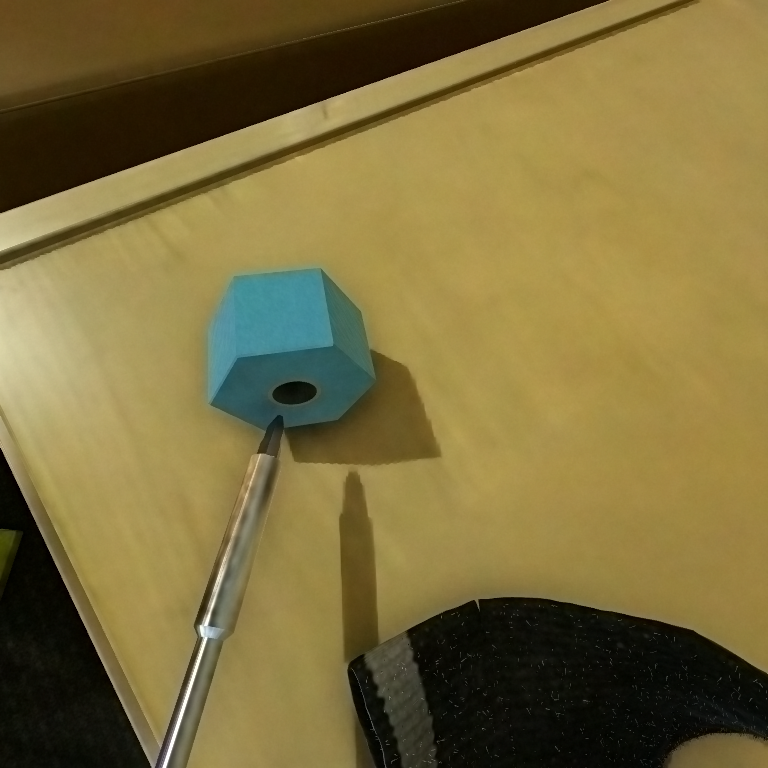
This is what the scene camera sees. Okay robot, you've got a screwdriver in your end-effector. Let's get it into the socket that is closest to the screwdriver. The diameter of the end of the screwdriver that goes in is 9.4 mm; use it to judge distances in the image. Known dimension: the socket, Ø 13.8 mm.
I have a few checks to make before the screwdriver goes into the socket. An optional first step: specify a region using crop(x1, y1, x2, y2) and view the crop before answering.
crop(190, 340, 340, 490)
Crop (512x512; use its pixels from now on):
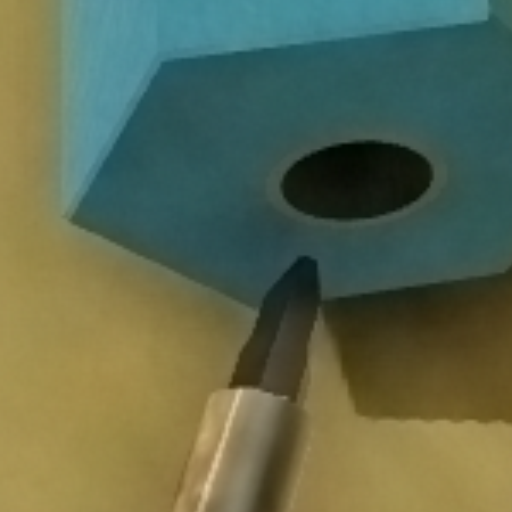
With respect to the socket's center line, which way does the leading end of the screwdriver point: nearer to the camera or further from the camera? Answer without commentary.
Further
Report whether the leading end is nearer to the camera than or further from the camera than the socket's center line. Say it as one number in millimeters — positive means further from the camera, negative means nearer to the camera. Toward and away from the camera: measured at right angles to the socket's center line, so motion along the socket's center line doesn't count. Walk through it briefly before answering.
Leading end at (308, 261), socket at (357, 182)
Gap along the axis ≈ 5.8 mm
Pushed straight in, it lands at (303, 207)
Its miss has a component of 19.7 px further from the camera
Scale that way ≈ 5.54 px/mm
Offset = 19.7 / 5.54 = 3.6 mm
Answer: 3.6
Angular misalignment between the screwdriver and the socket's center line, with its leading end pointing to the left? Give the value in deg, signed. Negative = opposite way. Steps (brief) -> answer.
Leading end at (308, 261)
20 mm back along its center line: (246, 461)
If it were straight, that would be at (326, 467)
The difference has a component of 79.5 px to the left
At about 12.23 px/mm, that's 79.5 / 12.23 = 6.5 mm
Its back end leans asin(6.5 / 20) = 19° that way, so its leading end points to the right
Answer: -19
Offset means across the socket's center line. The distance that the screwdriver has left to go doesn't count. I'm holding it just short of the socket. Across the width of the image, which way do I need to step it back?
To the right.
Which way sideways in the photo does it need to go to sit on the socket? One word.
right
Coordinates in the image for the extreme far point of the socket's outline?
(360, 219)
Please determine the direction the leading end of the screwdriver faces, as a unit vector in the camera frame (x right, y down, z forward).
[0.13, -0.79, 0.59]
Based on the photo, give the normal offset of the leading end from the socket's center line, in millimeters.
6.3
